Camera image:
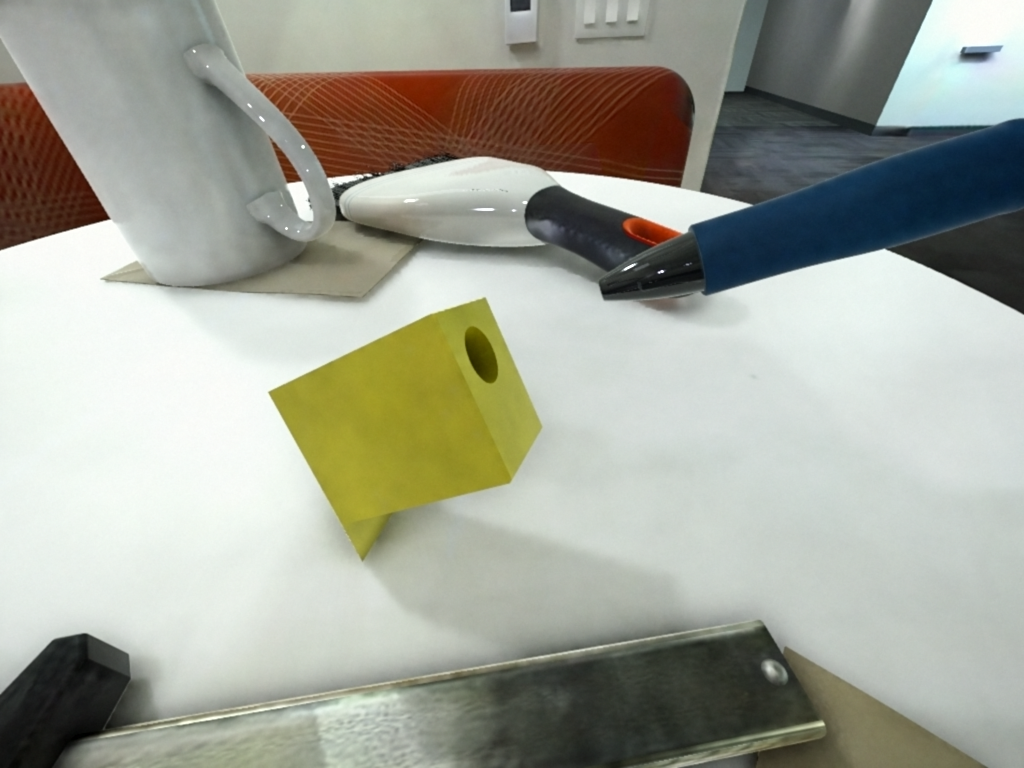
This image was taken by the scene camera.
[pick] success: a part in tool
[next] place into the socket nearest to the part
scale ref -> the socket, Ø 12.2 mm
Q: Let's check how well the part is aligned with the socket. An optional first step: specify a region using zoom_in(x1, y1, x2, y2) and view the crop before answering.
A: zoom_in(350, 50, 930, 630)
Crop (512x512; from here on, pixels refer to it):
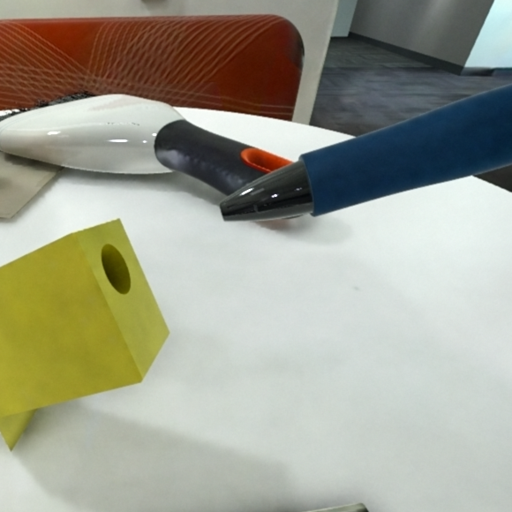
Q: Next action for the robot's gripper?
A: Tilt the part's rear end 6° toward the top of the picture and 4° toward the viewer, pivoting on its leading end. Move the part 2.7 mm toward the bottom of the picture and 1.0 mm away from the viewer. Then push it straight in.
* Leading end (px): (221, 212)
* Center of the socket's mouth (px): (116, 269)
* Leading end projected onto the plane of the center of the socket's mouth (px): (110, 258)
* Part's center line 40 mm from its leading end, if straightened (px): (472, 106)
